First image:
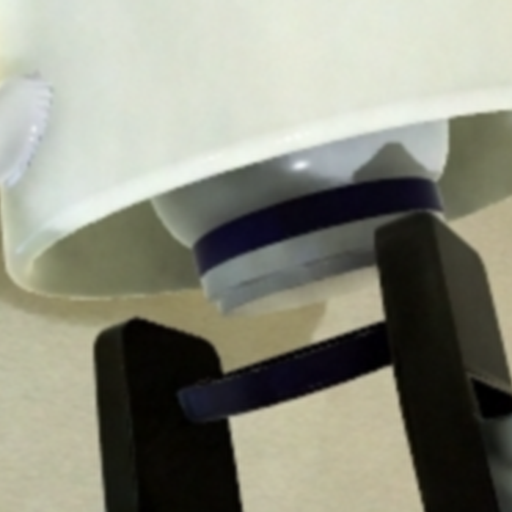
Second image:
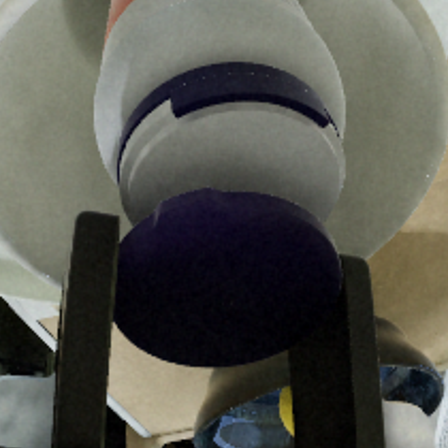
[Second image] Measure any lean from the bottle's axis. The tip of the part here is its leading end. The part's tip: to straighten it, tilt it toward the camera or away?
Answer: Toward, by 5°.
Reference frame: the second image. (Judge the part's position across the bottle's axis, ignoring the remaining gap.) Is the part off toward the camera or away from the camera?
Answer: away from the camera
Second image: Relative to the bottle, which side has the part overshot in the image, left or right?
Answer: Left
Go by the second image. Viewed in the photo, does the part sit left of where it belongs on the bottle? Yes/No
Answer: Yes
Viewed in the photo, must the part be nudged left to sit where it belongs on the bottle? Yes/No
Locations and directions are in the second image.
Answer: No
